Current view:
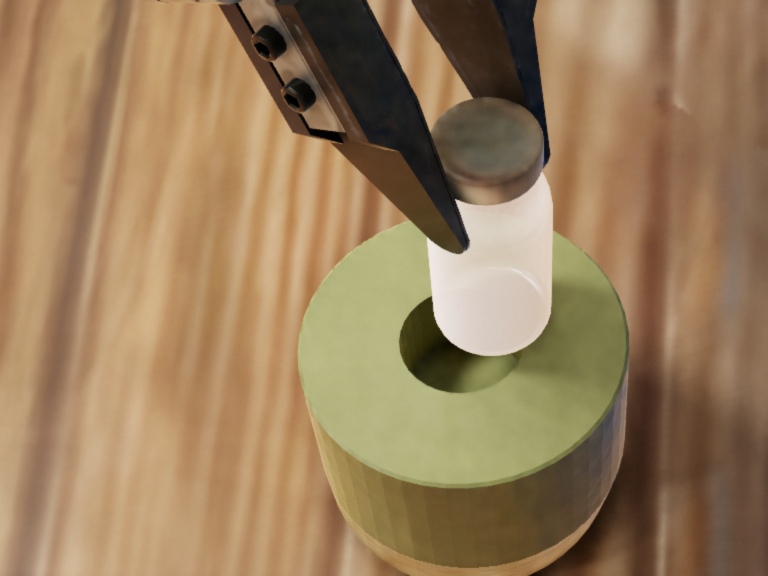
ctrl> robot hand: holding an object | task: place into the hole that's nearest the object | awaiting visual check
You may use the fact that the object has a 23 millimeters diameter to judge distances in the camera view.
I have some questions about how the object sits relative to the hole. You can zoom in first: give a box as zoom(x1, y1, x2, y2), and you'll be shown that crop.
zoom(310, 150, 660, 500)
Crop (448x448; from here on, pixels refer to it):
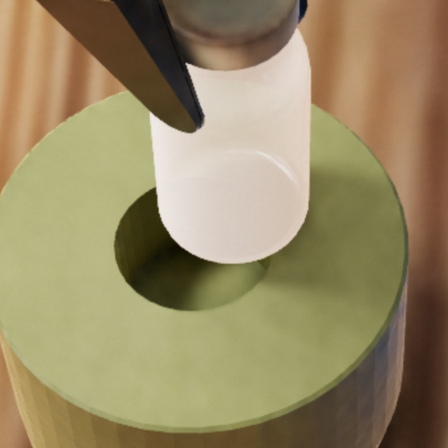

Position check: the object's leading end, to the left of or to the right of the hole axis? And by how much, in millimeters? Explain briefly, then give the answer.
Leading end at (233, 205), hole at (194, 242)
Gap along the axis ≈ 2.8 mm
Pushed straight in, it lands at (234, 216)
Its miss has a component of 42.4 px right
Scale that way ≈ 6.46 px/mm
Offset = 42.4 / 6.46 = 6.6 mm
Final answer: Right, 6.6 mm

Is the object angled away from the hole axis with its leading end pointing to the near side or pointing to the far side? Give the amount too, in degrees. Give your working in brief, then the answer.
Leading end at (233, 205)
30 mm back along its center line: (228, 85)
If it were straight, that would be at (224, 85)
The difference has a component of 0.8 px to the near side
At about 5.53 px/mm, that's 0.8 / 5.53 = 0.1 mm
Its tail end leans asin(0.1 / 30) = 0° that way
Final answer: 0°

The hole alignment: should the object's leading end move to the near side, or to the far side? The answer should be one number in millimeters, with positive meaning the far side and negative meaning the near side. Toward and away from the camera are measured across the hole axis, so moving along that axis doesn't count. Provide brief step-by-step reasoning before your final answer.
Leading end at (233, 205), hole at (194, 242)
Gap along the axis ≈ 2.8 mm
Pushed straight in, it lands at (234, 216)
Its miss has a component of 22.9 px to the far side
Scale that way ≈ 5.34 px/mm
Offset = 22.9 / 5.34 = 4.3 mm
Final answer: -4.3

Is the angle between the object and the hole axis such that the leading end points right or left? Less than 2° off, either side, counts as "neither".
neither

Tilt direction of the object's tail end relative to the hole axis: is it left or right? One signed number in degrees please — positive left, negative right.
-1

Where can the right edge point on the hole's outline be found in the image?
(274, 235)

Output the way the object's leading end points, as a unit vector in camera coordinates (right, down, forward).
[0.08, 0.58, 0.81]

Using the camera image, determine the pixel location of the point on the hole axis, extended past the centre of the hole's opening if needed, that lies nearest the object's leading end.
(192, 232)
